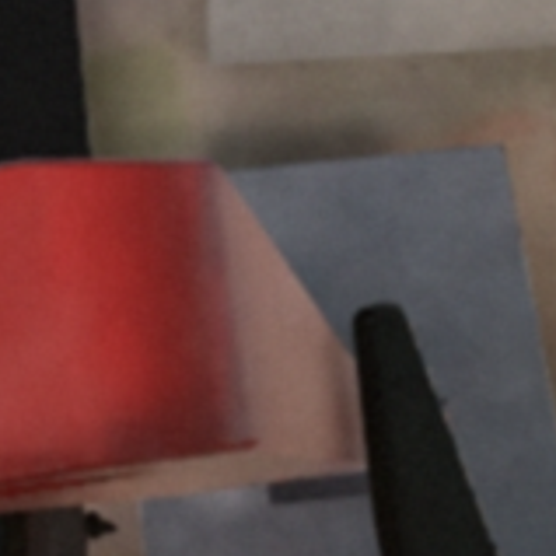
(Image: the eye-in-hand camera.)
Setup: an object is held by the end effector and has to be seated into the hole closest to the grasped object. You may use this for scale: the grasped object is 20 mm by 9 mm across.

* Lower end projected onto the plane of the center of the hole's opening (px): (281, 447)
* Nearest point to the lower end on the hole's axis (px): (362, 441)
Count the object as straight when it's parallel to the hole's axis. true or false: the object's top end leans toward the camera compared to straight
true
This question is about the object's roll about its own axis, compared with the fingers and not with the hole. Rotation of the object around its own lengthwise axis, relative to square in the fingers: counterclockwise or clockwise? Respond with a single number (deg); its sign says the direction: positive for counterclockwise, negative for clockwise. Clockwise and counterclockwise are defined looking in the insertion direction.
1
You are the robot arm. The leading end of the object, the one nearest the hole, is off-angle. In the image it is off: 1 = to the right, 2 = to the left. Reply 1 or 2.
1
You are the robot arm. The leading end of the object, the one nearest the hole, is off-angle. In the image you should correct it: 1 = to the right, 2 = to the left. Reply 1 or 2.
2
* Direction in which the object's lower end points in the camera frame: [0.09, 0.17, 0.98]
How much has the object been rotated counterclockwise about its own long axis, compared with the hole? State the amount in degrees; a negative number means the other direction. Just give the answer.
1
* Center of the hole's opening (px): (360, 450)
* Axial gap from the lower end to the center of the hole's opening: 3 mm
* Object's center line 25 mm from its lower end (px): (262, 432)
